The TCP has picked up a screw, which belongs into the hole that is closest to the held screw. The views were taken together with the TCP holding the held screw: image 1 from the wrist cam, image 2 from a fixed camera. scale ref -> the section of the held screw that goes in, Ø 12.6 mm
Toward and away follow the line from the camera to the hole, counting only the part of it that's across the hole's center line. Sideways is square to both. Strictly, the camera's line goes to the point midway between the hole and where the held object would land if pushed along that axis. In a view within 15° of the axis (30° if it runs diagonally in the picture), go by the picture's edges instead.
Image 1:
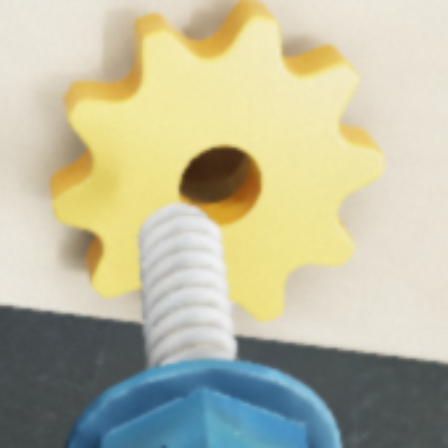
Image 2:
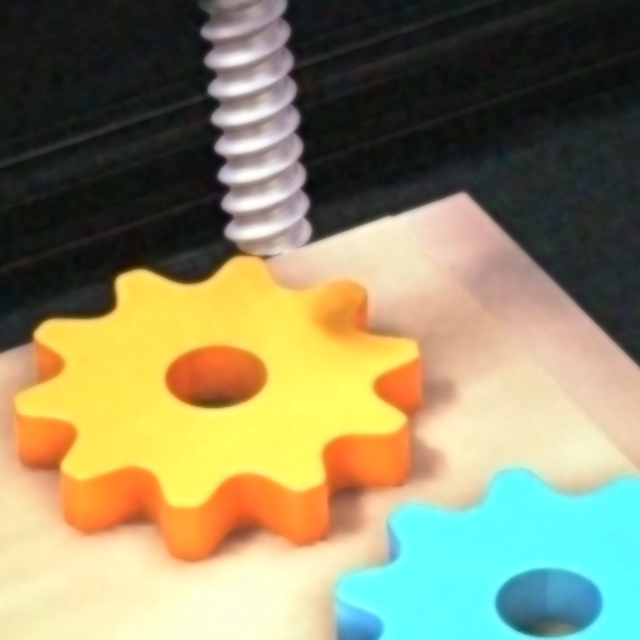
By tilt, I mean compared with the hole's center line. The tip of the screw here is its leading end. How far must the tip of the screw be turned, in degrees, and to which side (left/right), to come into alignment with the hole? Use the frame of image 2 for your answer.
3 degrees, left

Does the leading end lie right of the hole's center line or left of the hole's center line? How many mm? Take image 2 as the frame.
8.3 mm right

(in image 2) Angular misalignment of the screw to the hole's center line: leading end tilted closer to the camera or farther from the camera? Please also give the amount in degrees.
12° closer

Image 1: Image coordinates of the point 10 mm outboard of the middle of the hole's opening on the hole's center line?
(232, 212)

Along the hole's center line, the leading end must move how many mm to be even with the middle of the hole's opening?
17.4 mm

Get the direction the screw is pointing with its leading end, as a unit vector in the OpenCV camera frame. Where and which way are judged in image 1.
[-0.03, -0.76, 0.65]

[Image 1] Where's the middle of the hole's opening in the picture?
(220, 187)

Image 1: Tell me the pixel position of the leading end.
(174, 233)

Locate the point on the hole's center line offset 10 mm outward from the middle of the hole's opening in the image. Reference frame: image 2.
(212, 315)

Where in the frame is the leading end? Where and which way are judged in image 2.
(272, 238)

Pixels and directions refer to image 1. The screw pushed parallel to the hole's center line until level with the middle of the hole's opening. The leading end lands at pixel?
(158, 187)

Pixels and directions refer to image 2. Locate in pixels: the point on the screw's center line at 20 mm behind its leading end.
(256, 97)

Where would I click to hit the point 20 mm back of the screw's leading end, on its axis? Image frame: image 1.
(183, 321)

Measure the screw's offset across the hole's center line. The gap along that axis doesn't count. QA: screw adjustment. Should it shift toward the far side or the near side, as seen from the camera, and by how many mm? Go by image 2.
Near side, 5.9 mm

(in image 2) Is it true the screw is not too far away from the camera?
No

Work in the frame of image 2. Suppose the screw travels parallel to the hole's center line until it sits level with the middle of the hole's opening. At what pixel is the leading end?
(277, 344)

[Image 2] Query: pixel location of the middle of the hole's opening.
(216, 375)
